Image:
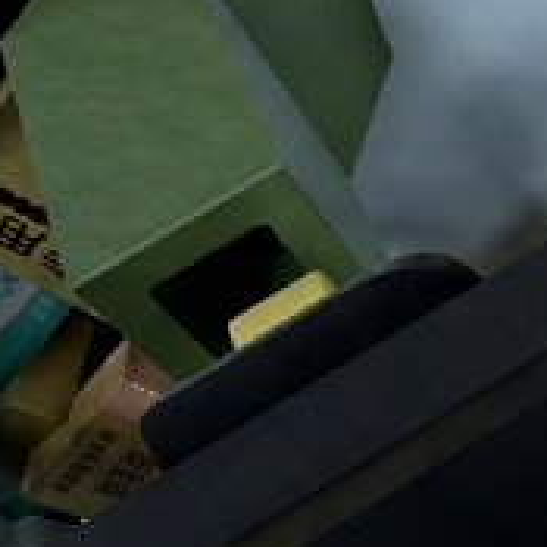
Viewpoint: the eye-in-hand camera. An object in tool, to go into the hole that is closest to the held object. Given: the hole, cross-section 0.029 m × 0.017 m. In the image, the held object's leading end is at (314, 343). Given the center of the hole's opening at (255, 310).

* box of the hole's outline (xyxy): [144, 220, 353, 390]
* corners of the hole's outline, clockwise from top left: (144, 291), (265, 220), (353, 327), (247, 390)
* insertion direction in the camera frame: [-0.39, -0.64, 0.67]
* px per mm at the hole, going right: 7.8
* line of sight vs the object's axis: 50 deg
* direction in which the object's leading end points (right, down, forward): [-0.37, -0.58, 0.73]
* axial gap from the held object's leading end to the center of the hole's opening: 4.4 mm
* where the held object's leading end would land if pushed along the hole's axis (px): (303, 318)
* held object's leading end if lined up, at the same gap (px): (265, 336)
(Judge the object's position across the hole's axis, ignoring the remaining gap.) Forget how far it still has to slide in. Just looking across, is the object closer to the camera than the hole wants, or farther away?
farther away
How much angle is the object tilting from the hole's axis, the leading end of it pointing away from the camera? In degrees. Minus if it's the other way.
5
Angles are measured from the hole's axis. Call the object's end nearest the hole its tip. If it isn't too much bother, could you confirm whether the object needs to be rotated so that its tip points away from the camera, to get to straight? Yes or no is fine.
No
